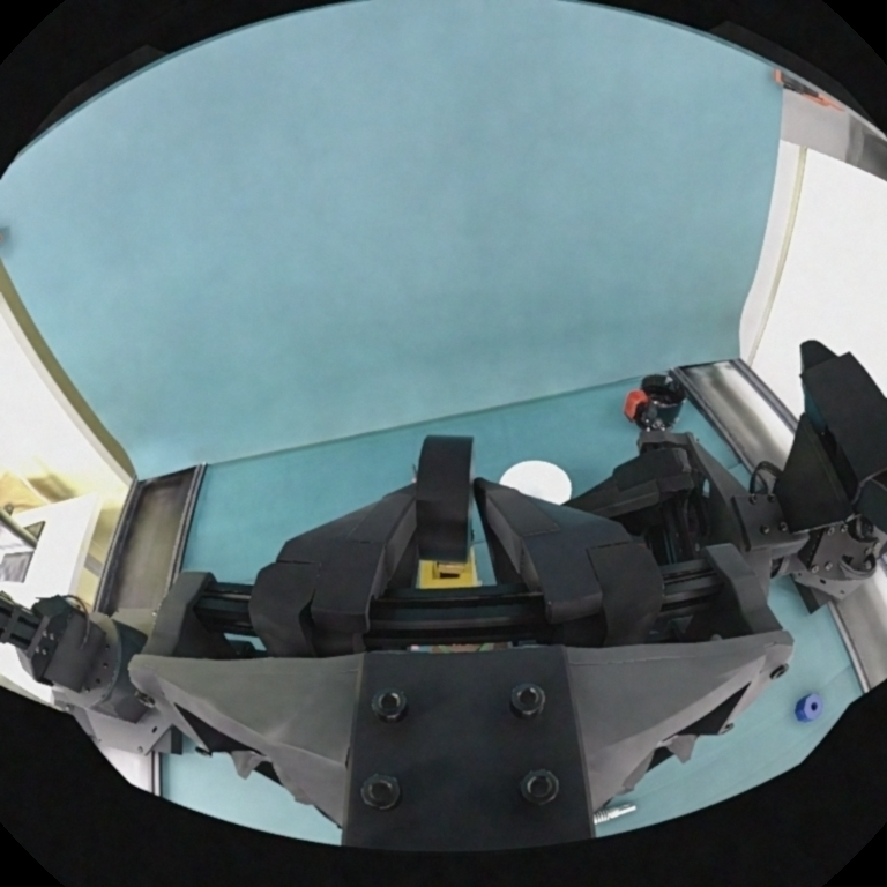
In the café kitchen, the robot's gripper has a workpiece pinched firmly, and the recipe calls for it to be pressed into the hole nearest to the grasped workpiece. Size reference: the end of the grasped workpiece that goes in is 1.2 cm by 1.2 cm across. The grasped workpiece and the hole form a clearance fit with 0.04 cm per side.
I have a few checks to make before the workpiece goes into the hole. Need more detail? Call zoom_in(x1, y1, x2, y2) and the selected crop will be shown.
zoom_in(390, 500, 510, 620)
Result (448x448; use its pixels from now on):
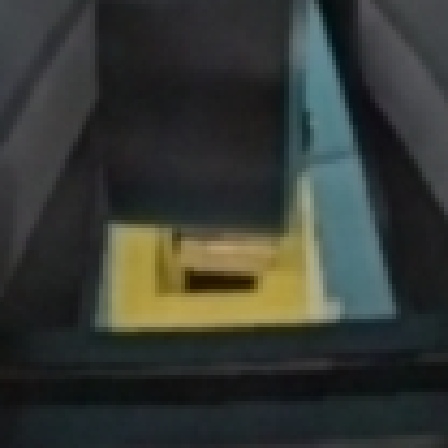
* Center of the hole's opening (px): [209, 247]
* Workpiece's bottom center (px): [233, 239]
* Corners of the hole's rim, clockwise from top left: [162, 207], [257, 203], [257, 289], [159, 293]
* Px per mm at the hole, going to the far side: 6.6
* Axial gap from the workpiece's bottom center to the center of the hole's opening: 5.3 mm
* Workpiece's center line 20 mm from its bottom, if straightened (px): [215, 168]
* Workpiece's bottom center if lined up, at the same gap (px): [204, 230]
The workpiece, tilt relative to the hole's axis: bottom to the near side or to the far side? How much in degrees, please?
Near side, 3.4°
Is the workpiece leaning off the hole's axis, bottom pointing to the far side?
No
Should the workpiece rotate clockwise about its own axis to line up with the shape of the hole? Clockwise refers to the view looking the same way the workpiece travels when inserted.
No
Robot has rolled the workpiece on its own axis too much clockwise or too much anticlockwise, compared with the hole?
clockwise
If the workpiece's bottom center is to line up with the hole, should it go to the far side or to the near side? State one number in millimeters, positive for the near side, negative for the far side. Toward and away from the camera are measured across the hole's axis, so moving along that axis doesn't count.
-2.4
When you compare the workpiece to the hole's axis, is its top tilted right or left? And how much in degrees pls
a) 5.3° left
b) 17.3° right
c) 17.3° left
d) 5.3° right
d
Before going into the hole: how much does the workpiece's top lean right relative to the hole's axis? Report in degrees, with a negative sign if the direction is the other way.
5.3
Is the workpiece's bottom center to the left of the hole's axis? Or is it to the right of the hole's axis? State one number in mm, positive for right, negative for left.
3.4
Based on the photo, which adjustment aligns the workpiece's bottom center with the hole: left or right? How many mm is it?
Left, 3.4 mm
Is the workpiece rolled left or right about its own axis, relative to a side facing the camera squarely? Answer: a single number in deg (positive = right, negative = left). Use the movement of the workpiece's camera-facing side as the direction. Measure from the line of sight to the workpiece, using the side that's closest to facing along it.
-8.6
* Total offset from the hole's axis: 4.1 mm
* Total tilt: 6.3°
